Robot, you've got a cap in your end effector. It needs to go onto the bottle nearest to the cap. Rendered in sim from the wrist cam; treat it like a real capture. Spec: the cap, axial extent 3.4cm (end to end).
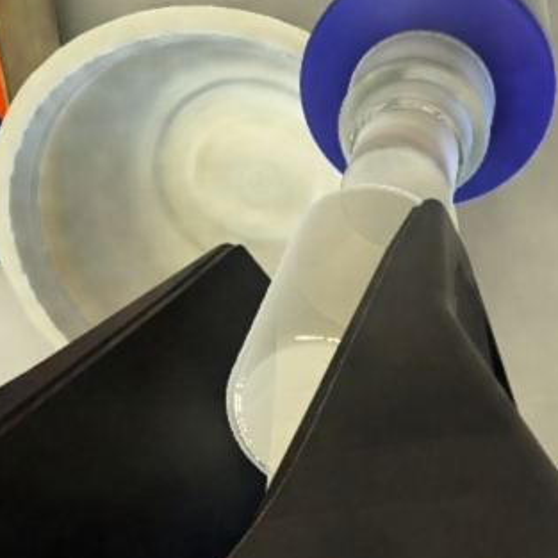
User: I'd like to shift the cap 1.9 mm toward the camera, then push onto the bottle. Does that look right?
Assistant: No. That move goes the wrong way. Shift the cap 1.9 mm away from the camera. Then slide it straight on.
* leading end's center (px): [373, 261]
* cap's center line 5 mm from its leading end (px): [368, 280]
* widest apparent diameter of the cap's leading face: 171 px
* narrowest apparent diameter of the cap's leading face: 147 px
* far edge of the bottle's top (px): [381, 249]
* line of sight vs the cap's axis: 29.8 degrees
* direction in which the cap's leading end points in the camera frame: [0.21, -0.43, 0.88]
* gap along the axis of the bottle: 23.2 mm
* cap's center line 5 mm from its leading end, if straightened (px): [368, 280]
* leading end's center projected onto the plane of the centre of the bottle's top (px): [393, 188]
